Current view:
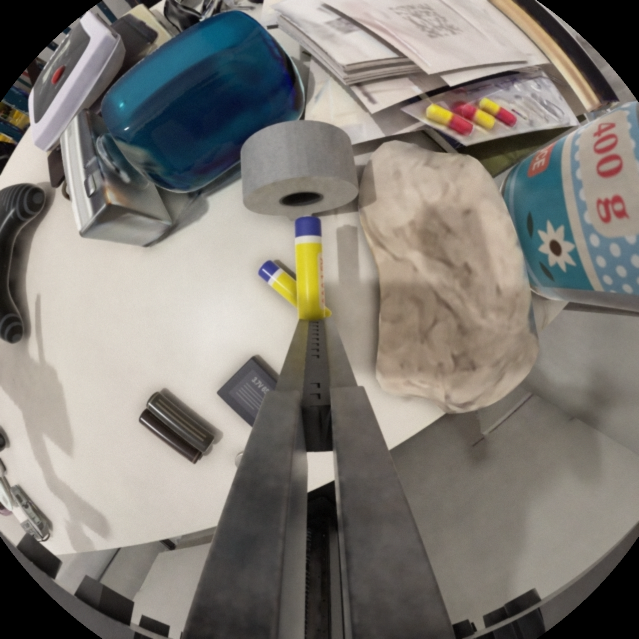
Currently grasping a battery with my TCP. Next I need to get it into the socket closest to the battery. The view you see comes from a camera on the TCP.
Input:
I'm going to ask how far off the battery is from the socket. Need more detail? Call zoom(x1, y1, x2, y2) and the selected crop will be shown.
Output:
zoom(230, 130, 420, 320)
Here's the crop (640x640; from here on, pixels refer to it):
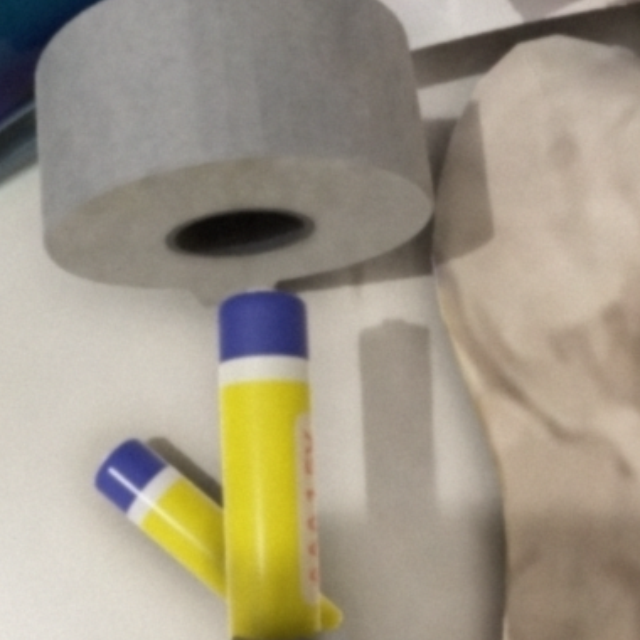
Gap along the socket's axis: 9 mm
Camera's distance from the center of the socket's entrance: 11.3 cm
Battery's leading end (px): (261, 290)
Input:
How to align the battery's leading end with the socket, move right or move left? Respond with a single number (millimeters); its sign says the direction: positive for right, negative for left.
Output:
-2
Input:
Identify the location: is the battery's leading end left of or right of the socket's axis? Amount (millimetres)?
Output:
Right, 2 mm
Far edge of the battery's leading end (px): (262, 300)
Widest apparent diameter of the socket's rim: 133 px
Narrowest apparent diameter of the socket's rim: 42 px
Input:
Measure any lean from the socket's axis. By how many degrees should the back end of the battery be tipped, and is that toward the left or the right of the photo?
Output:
4°, toward the right.
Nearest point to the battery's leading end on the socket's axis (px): (247, 303)
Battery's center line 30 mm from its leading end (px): (271, 550)
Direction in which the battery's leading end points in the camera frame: [-0.04, -0.99, -0.11]
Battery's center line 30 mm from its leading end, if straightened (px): (290, 548)
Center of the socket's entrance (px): (240, 234)
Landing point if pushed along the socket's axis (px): (253, 218)
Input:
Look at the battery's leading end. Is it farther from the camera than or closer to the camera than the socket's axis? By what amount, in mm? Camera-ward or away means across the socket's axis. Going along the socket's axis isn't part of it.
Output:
Closer, 5 mm
